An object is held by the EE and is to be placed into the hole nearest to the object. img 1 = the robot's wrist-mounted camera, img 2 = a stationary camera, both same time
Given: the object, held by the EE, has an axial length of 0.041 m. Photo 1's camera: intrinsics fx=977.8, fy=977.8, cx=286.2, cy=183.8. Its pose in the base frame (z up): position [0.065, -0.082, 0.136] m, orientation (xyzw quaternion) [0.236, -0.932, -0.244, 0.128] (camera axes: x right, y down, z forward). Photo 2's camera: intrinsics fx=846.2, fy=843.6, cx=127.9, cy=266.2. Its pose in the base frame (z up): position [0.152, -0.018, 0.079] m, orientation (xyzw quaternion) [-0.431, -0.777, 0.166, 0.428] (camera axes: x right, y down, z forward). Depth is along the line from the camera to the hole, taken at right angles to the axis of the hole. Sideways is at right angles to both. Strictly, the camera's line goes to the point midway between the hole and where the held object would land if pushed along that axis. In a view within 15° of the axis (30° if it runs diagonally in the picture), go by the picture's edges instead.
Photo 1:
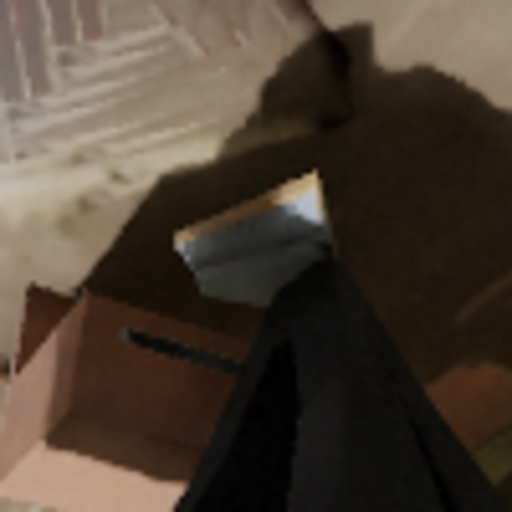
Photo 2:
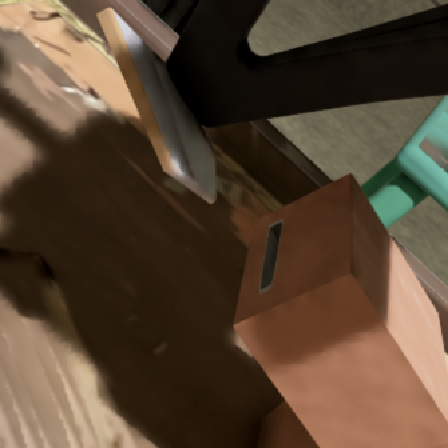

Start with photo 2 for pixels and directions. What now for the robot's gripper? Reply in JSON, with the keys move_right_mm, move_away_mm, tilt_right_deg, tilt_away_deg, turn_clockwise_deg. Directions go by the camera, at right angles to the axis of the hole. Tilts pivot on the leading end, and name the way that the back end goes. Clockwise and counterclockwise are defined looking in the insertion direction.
{"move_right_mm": 2.4, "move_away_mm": 3.1, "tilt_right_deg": -2, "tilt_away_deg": 11, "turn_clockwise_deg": 0}

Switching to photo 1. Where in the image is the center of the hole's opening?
(192, 355)

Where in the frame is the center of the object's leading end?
(221, 298)

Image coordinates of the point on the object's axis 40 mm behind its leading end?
(308, 182)

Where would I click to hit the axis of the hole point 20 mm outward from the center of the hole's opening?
(244, 307)

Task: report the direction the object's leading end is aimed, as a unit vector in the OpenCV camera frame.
[-0.35, 0.50, 0.79]

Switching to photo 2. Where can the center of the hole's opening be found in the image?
(271, 253)

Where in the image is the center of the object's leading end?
(215, 192)

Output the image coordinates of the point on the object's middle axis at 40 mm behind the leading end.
(106, 18)

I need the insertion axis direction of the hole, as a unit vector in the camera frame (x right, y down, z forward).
[0.57, 0.76, 0.31]

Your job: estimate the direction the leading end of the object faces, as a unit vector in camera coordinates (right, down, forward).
[0.51, 0.70, 0.50]

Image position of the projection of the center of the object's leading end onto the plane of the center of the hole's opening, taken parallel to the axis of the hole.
(264, 265)

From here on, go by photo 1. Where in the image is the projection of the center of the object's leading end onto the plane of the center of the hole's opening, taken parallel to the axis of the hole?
(174, 344)

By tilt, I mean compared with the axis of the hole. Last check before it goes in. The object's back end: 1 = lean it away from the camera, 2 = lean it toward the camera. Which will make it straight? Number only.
1

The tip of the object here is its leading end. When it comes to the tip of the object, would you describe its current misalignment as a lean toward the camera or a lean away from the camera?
Away
